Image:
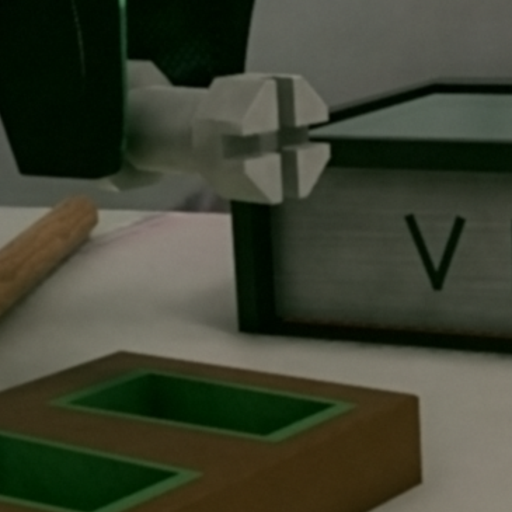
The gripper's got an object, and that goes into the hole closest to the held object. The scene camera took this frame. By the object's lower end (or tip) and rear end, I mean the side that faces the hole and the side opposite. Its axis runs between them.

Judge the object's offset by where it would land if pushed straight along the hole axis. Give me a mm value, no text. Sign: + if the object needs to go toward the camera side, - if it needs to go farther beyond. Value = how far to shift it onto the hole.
-7

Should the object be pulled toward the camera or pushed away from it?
pushed

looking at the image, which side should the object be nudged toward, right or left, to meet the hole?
left

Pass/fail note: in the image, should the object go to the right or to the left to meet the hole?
To the left
